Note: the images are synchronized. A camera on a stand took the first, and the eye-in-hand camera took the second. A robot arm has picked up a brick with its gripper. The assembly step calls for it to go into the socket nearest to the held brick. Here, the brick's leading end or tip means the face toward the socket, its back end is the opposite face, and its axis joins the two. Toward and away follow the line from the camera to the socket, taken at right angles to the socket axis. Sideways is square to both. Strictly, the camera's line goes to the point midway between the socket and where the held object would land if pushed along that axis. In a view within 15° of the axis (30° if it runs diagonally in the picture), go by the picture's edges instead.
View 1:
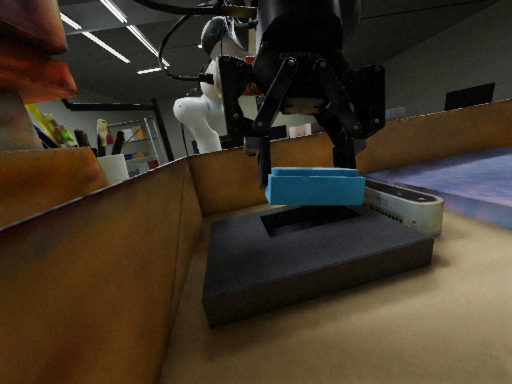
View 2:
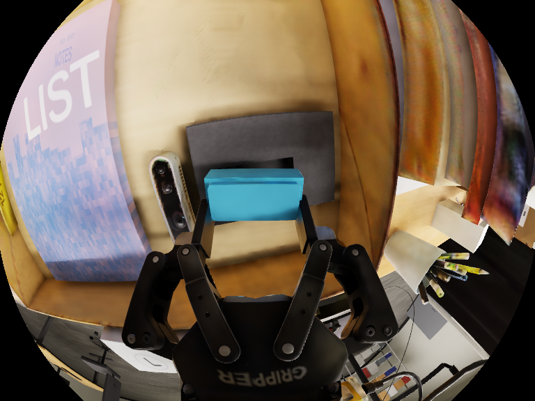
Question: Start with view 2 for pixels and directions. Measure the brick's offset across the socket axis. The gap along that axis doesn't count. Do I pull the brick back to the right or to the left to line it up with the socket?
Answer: right
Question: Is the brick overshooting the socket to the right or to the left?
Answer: left
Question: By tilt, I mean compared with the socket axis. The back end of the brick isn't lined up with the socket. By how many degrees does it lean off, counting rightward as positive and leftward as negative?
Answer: -12°
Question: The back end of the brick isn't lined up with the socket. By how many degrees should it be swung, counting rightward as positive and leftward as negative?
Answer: +12°
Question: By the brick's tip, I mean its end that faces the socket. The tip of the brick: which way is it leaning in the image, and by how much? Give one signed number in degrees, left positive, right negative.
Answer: -12°
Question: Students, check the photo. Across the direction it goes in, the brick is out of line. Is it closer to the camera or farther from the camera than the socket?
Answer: Closer
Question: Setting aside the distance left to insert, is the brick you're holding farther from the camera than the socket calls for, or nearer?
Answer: Nearer
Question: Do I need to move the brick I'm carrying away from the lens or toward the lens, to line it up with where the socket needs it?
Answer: I need to move it away from the lens.
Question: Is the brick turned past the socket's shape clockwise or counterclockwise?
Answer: clockwise
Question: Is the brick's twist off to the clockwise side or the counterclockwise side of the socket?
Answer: clockwise
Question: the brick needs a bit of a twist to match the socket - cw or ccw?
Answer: ccw
